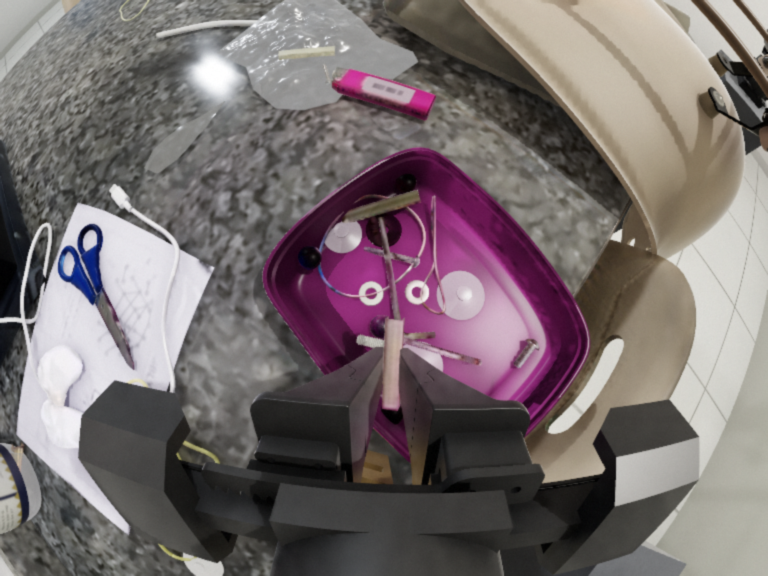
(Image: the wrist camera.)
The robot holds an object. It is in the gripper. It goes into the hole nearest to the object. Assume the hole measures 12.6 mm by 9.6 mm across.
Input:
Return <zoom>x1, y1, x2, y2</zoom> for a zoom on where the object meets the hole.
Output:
<zoom>340, 330, 510, 500</zoom>
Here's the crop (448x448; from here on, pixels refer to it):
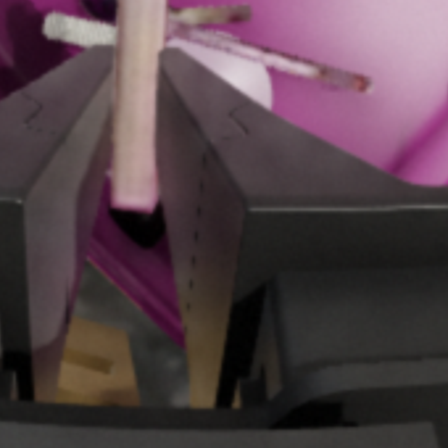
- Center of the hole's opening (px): (83, 359)
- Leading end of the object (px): (133, 204)
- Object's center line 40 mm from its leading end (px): (143, 3)
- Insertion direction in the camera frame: [-0.31, 0.93, -0.19]
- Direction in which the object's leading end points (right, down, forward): [-0.03, 0.98, 0.19]
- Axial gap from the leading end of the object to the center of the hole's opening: 32.9 mm
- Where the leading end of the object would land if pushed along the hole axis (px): (80, 362)
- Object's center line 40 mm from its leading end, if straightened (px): (198, 2)

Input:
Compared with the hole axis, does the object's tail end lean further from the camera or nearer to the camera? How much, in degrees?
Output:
Nearer, 24.2 degrees

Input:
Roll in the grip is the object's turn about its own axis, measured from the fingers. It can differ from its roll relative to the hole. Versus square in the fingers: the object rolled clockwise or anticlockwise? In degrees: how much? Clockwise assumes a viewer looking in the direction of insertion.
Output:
Can't tell exactly from this view: probably between 33.0 degrees clockwise and 4.0 degrees clockwise. A closer look or another angle would help.

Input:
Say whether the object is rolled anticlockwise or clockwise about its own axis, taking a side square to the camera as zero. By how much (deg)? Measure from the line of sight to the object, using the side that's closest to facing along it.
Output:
Unclear from this view: somewhere between 26.0 degrees clockwise and 4.0 degrees anticlockwise. A closer look or another angle would help.

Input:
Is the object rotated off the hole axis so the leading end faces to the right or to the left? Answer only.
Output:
Right

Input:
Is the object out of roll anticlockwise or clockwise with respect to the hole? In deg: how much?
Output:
Can't tell exactly from this view: somewhere between 25.0 degrees clockwise and 4.0 degrees anticlockwise. A closer look or another angle would help.
